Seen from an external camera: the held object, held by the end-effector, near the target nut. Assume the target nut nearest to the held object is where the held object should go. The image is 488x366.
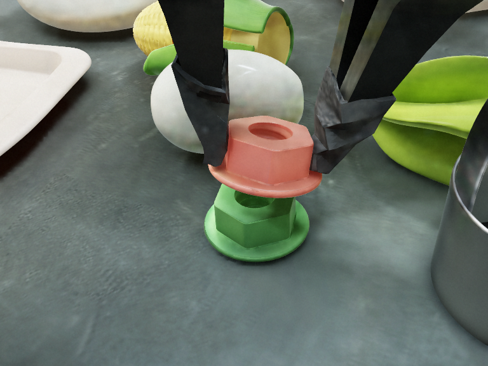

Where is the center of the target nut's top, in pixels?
(255, 194)
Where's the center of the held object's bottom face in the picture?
(264, 171)
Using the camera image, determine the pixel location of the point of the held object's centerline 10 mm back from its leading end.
(269, 140)
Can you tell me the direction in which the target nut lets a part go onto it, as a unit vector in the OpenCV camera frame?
[0.04, 0.79, 0.62]
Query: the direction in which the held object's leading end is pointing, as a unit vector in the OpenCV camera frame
[-0.11, 0.88, 0.46]
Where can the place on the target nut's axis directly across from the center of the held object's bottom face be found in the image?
(254, 170)
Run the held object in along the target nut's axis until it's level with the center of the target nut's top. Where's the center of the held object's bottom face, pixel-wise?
(265, 195)
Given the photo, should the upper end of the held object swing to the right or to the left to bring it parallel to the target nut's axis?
Left
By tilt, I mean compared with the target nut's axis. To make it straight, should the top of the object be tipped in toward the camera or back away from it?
It should be tipped 11 degrees in toward the camera.
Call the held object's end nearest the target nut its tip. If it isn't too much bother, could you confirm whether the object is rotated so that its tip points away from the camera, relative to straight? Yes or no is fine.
No
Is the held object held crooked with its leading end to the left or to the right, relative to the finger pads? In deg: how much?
Right, 1 degree
